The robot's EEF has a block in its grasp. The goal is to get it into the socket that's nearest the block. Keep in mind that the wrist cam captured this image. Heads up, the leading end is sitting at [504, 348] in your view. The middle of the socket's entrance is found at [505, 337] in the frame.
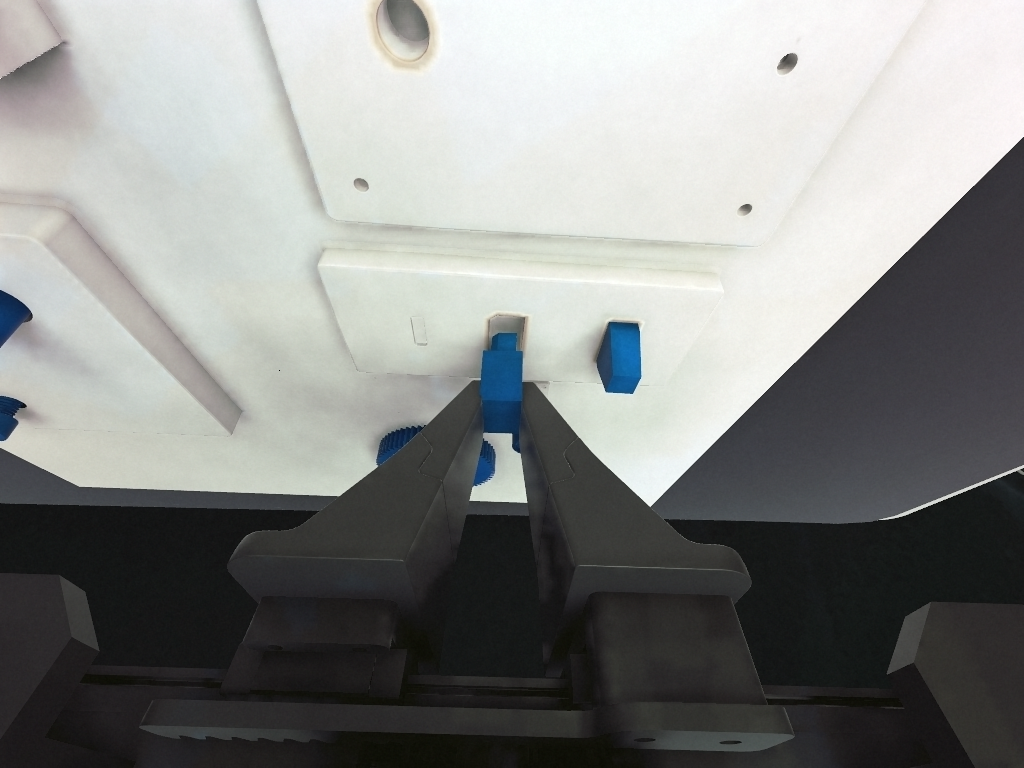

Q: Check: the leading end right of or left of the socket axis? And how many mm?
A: 0.2 mm left
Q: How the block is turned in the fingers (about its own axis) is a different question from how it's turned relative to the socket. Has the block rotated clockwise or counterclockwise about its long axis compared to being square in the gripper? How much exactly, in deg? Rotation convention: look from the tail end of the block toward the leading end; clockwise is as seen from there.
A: 1° counterclockwise
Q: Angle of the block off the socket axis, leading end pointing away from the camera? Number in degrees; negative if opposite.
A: -2
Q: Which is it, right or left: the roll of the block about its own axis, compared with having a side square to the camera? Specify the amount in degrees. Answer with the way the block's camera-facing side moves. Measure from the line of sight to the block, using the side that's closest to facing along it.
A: 2° left
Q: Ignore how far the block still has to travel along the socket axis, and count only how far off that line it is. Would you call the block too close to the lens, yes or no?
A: No
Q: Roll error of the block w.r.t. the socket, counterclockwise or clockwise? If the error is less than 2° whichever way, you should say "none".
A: Counterclockwise
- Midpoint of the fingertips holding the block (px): [507, 389]
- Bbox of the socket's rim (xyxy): [488, 315, 524, 356]
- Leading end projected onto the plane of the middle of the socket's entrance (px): [504, 342]
